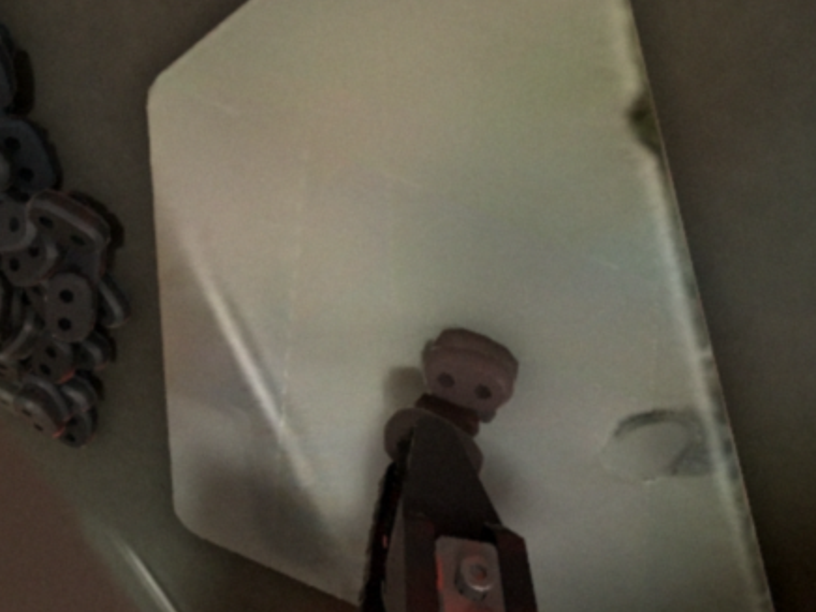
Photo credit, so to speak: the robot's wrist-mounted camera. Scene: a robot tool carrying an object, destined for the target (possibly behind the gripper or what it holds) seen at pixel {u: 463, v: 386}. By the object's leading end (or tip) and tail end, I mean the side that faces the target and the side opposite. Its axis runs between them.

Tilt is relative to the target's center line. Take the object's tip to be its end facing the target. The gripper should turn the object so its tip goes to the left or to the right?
So the tip goes to the left.

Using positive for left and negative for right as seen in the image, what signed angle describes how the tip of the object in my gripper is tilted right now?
-6°
